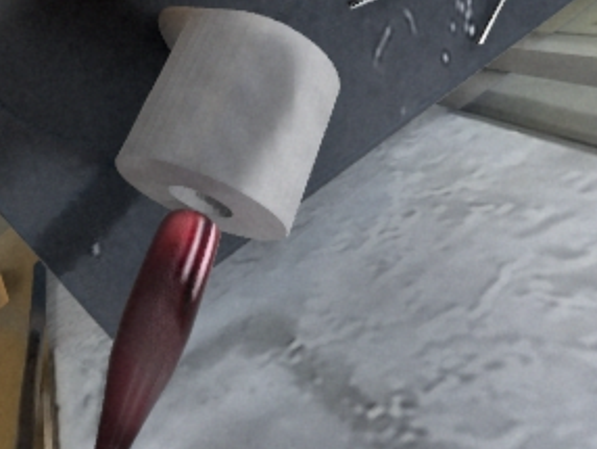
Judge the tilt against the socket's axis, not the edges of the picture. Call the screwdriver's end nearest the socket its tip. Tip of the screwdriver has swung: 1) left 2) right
1
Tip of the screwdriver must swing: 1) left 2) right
2
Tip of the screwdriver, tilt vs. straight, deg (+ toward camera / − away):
-20°
